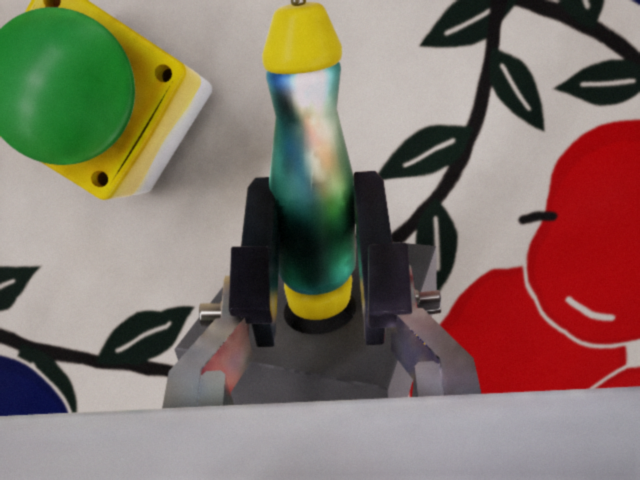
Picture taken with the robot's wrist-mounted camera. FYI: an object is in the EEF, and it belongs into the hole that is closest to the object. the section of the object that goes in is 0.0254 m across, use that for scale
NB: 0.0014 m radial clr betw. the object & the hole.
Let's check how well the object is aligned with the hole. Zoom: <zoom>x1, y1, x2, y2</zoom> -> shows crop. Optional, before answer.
<zoom>80, 0, 470, 390</zoom>
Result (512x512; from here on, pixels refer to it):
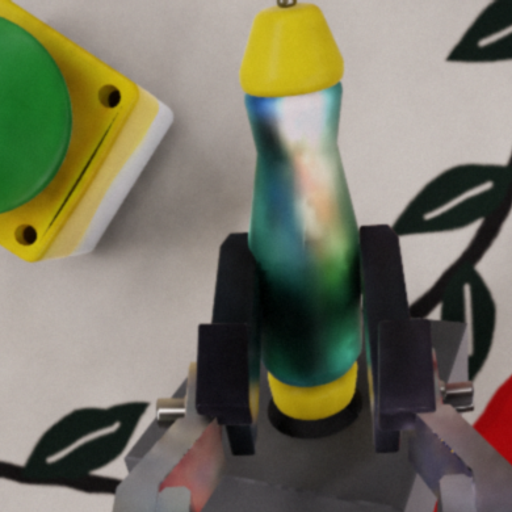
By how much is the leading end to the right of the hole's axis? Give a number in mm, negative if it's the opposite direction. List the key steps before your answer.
Leading end at [314, 398], hole at [314, 405]
Gap along the axis ≈ 4.0 mm
Pushed straight in, it lands at [316, 409]
Its miss has a component of 0.8 px to the right
Scale that way ≈ 3.49 px/mm
Offset = 0.8 / 3.49 = 0.2 mm
So: 0.2
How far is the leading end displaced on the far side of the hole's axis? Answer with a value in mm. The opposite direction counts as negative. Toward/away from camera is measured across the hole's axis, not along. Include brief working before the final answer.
Leading end at [314, 398], hole at [314, 405]
Gap along the axis ≈ 4.0 mm
Pushed straight in, it lands at [316, 409]
Its miss has a component of 4.0 px nearer to the camera
Scale that way ≈ 2.24 px/mm
Offset = 4.0 / 2.24 = 1.8 mm
So: -1.8
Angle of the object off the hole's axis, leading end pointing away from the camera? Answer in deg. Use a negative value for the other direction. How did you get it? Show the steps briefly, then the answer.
If it were straight, the object would be seen about 51° from end-on
It's seen about 54° from end-on
Its rear end leans 54 - 51 = 3° further from the camera, so its leading end points nearer to the camera
So: -3
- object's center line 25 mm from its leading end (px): [304, 322]
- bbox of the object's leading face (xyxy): [275, 375, 354, 423]
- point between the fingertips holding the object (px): [305, 259]
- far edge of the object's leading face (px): [311, 375]
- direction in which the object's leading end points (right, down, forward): [0.11, 0.86, 0.49]
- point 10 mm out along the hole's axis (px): [310, 377]
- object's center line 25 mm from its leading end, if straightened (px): [304, 325]
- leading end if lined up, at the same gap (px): [313, 394]
